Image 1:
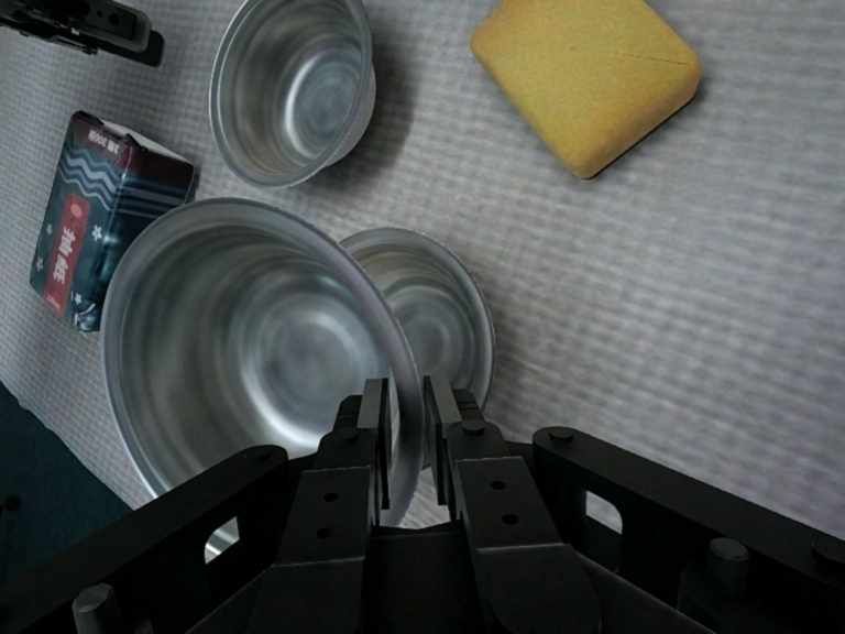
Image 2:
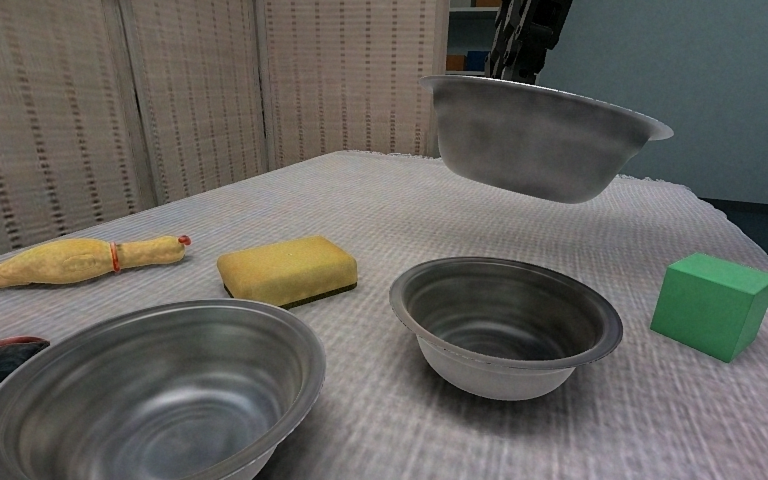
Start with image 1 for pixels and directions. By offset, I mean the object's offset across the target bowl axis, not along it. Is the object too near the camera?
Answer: Yes

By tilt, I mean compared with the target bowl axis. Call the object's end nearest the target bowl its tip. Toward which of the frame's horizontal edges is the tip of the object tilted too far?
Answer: Toward the top edge

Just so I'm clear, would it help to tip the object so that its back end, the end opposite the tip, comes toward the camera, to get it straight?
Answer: No

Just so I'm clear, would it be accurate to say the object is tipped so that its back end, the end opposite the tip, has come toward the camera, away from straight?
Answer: Yes

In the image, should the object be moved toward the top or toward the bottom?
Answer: Top
